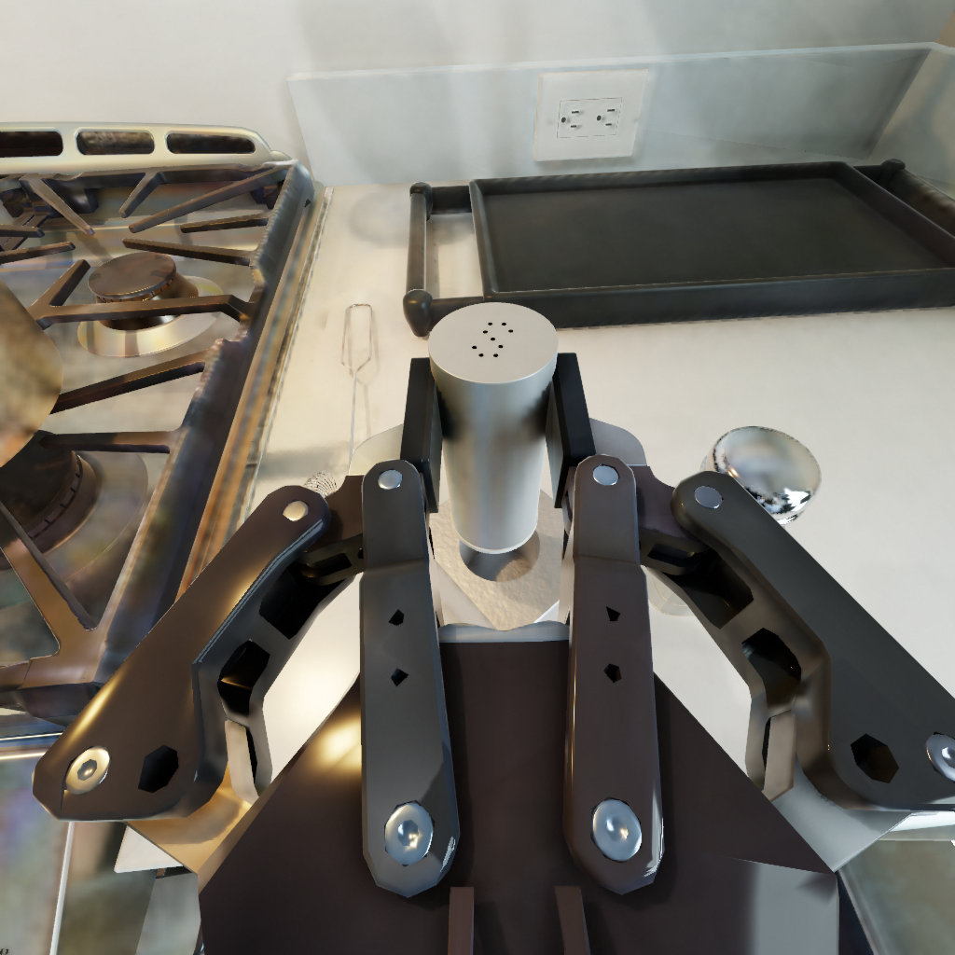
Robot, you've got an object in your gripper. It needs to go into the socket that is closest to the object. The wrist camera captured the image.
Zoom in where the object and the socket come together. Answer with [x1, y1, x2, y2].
[160, 210, 640, 690]
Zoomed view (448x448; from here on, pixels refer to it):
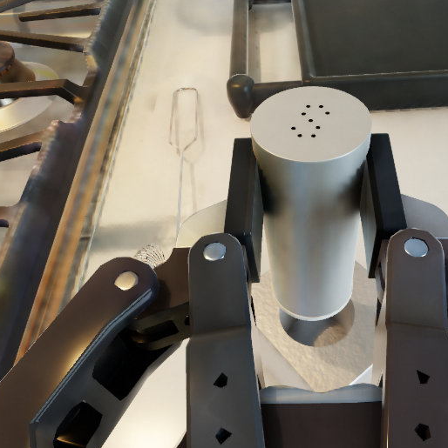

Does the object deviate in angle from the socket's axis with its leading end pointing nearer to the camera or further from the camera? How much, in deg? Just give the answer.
0°

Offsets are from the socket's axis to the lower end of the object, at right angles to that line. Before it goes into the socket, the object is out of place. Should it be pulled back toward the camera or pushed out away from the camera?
Pushed out

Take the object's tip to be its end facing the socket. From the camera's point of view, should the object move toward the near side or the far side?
Toward the far side.

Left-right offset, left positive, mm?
2.4 mm

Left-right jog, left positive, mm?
-2.4 mm

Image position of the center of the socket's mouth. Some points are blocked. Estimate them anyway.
(316, 311)

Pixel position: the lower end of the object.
(311, 285)

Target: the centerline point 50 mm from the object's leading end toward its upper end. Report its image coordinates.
(311, 200)

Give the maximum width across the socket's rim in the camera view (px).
76 px

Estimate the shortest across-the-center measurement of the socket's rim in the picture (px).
66 px

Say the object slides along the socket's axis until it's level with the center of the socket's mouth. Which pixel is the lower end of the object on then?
(311, 321)

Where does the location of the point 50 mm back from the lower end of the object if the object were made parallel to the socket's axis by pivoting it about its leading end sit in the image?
(313, 199)
